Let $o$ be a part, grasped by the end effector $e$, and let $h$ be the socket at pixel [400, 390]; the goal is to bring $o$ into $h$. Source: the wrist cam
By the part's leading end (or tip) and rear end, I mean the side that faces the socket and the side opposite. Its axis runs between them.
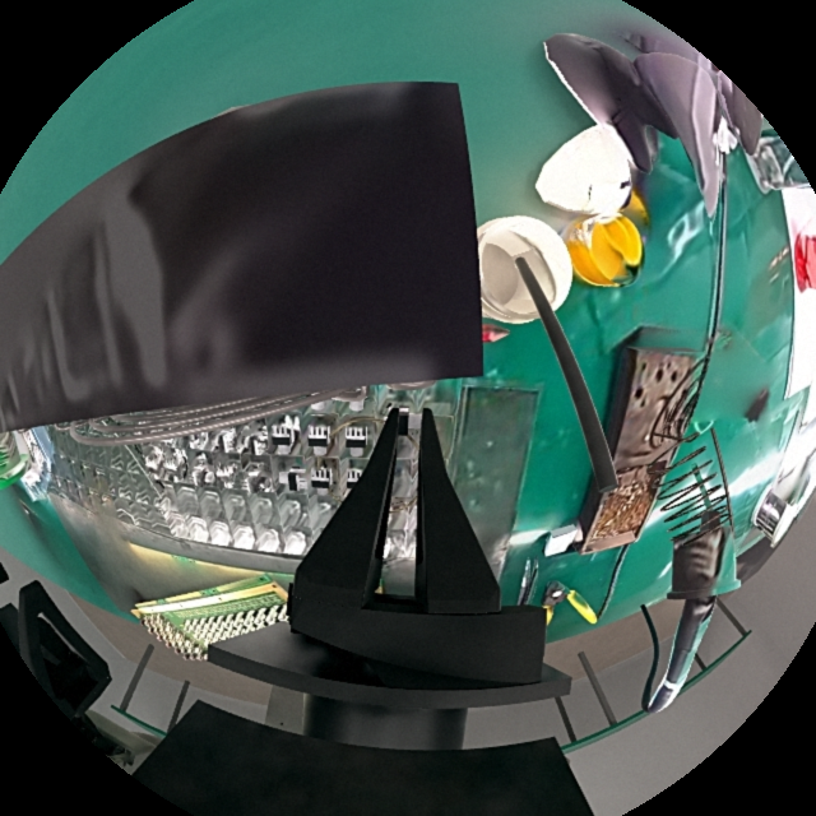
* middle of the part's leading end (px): [403, 415]
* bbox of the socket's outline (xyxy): [379, 365, 421, 414]
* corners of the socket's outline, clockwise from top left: [382, 365], [421, 367], [417, 414], [379, 412]
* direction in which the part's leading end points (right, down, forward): [0.03, -0.41, 0.91]
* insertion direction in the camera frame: [-0.06, -0.32, 0.94]
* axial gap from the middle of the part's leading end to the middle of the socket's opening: 12.2 mm
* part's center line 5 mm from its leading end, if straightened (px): [404, 419]
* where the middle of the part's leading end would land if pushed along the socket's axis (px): [402, 407]
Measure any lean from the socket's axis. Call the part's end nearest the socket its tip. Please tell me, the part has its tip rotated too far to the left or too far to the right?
Too far to the right.
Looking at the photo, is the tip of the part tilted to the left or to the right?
To the right.
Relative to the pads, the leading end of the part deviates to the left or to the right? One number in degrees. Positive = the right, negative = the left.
-1
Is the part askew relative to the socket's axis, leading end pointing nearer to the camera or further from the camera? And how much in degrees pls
4 degrees nearer
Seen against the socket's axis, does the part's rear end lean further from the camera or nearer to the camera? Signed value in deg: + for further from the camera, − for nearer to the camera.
4
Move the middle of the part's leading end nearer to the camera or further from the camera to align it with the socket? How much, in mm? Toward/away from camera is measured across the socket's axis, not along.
8.6 mm nearer
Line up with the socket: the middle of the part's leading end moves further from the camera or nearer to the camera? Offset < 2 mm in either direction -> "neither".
nearer
